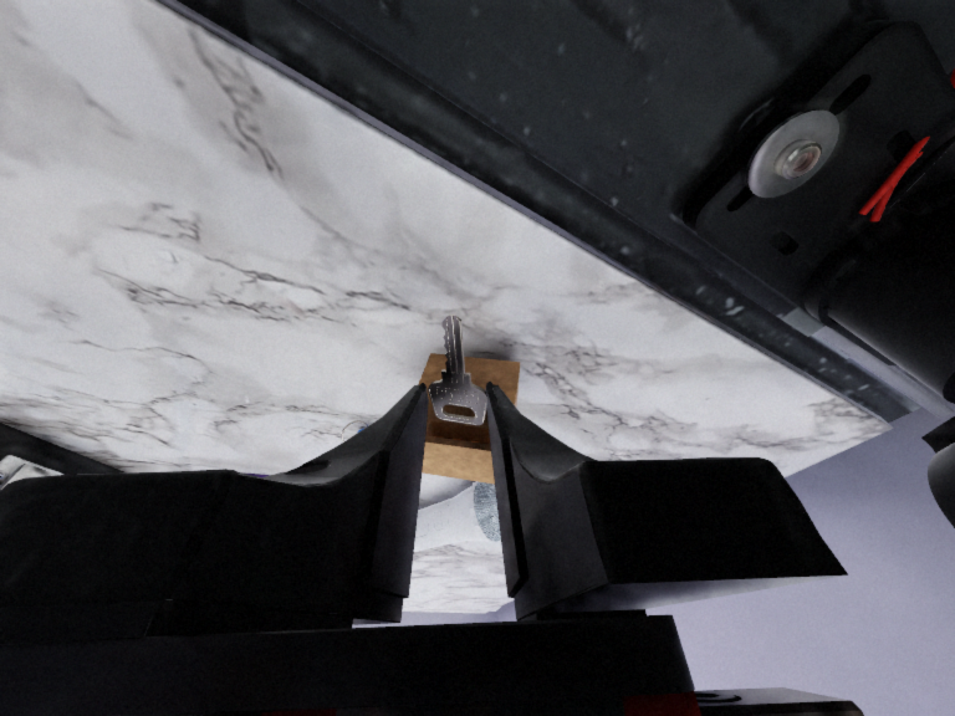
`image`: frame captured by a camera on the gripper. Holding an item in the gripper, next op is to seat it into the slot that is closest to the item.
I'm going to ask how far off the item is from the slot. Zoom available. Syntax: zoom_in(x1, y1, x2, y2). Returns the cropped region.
zoom_in(370, 280, 560, 470)
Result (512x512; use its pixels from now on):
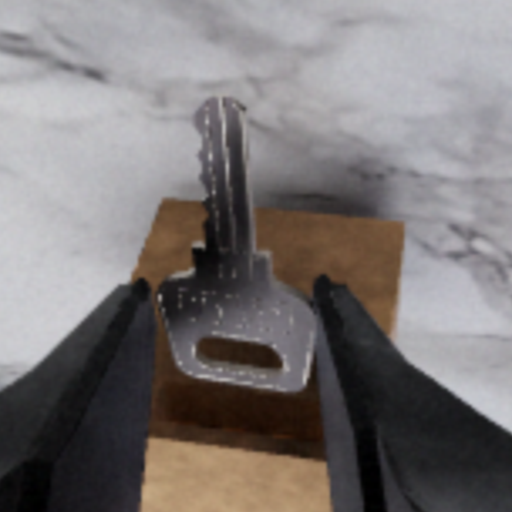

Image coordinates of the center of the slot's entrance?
(245, 411)

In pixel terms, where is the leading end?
(242, 382)

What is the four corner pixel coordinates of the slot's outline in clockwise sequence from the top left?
(162, 380), (340, 404), (333, 444), (149, 419)

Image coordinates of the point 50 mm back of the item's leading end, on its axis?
(218, 105)

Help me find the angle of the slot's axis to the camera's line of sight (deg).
34 deg

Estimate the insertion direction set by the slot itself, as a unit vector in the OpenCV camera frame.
[0.03, 0.72, 0.70]

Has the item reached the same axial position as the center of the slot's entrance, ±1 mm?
no

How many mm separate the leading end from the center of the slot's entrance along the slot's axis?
7.8 mm

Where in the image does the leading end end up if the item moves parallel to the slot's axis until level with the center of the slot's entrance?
(245, 409)

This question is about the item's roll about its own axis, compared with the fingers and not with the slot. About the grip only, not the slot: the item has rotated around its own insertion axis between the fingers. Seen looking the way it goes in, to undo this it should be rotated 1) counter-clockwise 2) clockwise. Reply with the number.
1

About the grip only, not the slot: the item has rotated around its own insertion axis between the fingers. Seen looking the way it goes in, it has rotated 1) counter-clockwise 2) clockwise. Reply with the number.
2

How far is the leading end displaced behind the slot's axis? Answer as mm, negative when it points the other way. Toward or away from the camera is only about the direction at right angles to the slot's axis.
+0.5

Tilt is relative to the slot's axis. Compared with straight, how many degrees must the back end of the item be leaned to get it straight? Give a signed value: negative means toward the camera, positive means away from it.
-12°

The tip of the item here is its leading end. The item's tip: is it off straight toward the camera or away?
Toward, by 12°.

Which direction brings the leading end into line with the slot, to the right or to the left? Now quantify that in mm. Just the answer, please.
left, 0.1 mm

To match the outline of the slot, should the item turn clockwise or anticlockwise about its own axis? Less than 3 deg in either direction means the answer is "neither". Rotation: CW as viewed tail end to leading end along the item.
anticlockwise
